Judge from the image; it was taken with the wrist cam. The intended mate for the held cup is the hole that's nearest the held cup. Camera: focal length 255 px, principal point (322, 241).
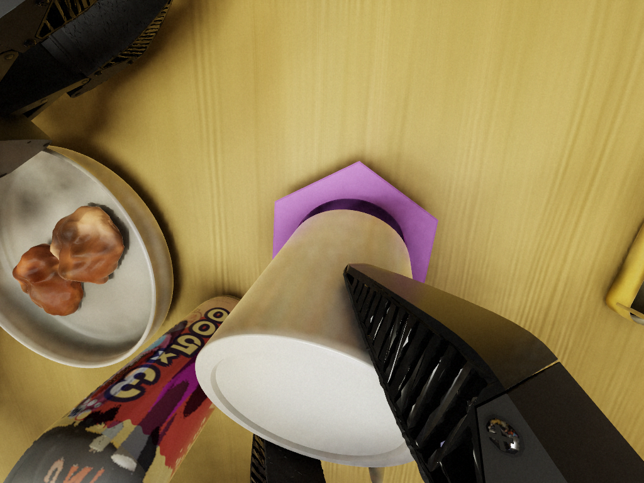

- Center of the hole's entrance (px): (347, 255)
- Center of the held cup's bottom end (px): (346, 261)
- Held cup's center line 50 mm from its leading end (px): (331, 322)
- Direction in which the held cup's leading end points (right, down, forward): [0.23, -0.54, 0.81]
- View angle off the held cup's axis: 38°
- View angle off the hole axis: 18°
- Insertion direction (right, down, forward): [0.16, -0.26, 0.95]
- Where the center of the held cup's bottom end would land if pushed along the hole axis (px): (347, 255)
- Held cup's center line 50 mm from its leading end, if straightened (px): (338, 296)

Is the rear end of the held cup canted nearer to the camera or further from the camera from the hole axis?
Further

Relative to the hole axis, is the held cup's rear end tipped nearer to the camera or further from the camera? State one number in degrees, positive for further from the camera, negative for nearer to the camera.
19

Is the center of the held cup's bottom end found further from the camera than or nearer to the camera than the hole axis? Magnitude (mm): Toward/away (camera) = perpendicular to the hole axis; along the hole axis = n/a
Nearer, 0.1 mm
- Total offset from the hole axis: 0.2 mm
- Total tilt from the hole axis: 19°
